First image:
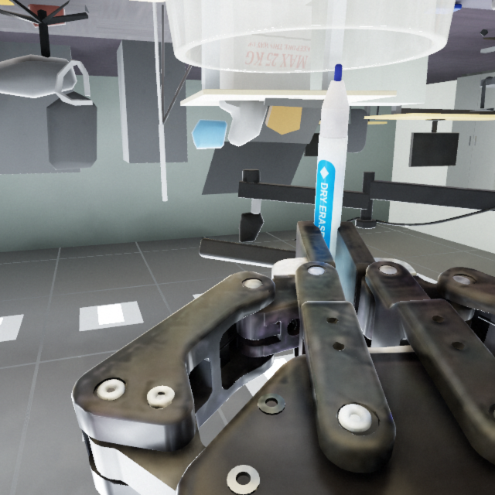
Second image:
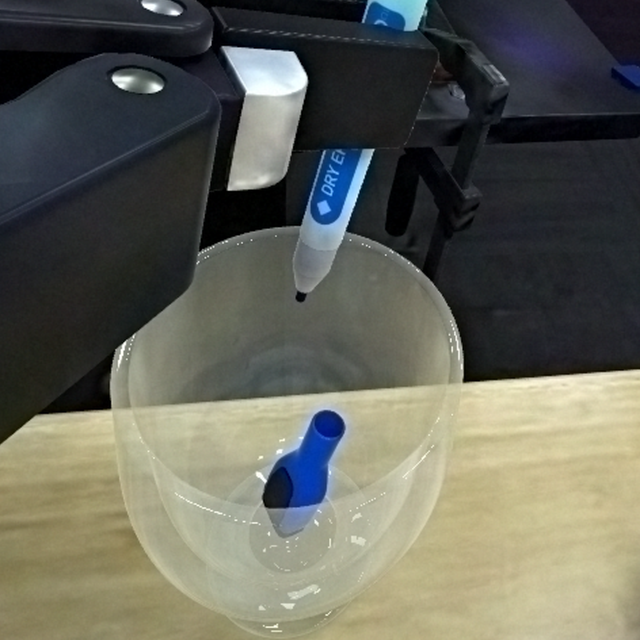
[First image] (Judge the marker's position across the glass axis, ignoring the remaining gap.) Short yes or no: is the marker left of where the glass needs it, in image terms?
No
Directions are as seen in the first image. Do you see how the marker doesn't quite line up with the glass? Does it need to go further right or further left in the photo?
It needs to go further left.
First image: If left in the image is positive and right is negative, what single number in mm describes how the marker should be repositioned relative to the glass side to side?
+10.2 mm
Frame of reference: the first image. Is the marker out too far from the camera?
Yes
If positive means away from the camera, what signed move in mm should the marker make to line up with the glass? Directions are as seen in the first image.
-5.9 mm
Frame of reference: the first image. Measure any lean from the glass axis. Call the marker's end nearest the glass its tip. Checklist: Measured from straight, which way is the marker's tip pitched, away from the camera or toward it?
The tip is pitched 11° toward the camera.
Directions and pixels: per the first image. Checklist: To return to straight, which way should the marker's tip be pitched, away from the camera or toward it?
The tip should be pitched 11° away from the camera.
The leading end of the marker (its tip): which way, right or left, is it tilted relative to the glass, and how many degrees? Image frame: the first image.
Right, 2°
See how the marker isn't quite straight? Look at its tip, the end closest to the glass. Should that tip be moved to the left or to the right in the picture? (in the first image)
Left
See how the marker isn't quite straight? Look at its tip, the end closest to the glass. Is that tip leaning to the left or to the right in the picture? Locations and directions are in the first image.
Right
